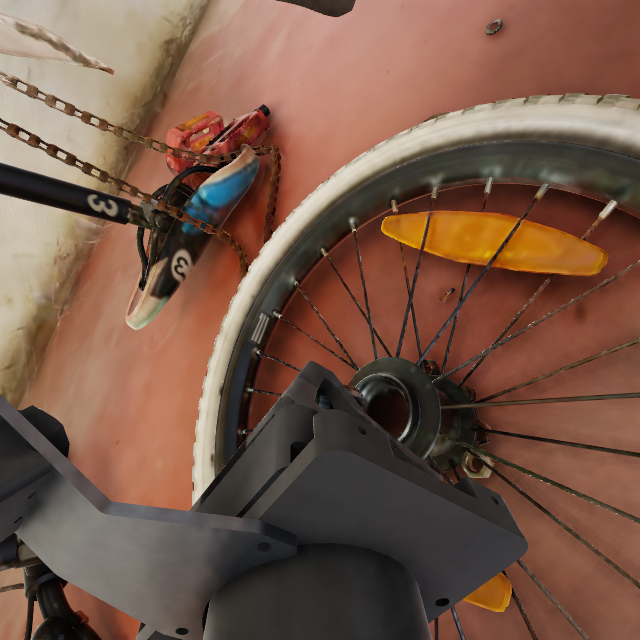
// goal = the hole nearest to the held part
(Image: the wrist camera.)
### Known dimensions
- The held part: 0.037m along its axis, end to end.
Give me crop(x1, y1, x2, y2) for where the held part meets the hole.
crop(280, 320, 450, 490)
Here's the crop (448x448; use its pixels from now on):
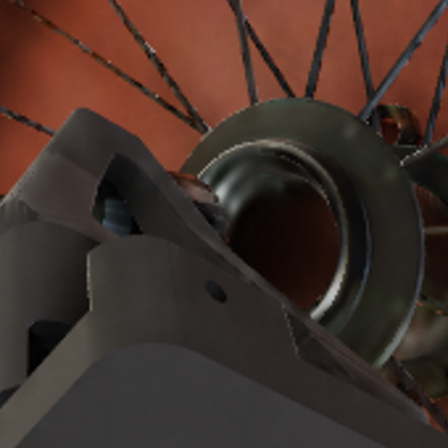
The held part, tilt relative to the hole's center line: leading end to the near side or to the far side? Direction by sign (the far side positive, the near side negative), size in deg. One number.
-7
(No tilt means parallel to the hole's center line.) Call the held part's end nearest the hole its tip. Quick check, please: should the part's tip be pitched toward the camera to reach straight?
No
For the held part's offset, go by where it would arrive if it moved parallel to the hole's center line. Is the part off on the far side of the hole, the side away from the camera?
Yes
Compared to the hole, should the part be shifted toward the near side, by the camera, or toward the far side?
Toward the near side, 13.4 mm.
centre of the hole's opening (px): [254, 240]
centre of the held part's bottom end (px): [187, 237]
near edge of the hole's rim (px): [335, 256]
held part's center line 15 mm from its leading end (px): [133, 227]
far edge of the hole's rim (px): [182, 226]
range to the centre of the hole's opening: 20.6 cm
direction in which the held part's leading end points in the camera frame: [0.73, 0.27, 0.63]
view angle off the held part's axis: 43°
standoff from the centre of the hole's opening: 2.9 mm
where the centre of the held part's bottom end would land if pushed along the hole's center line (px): [195, 238]
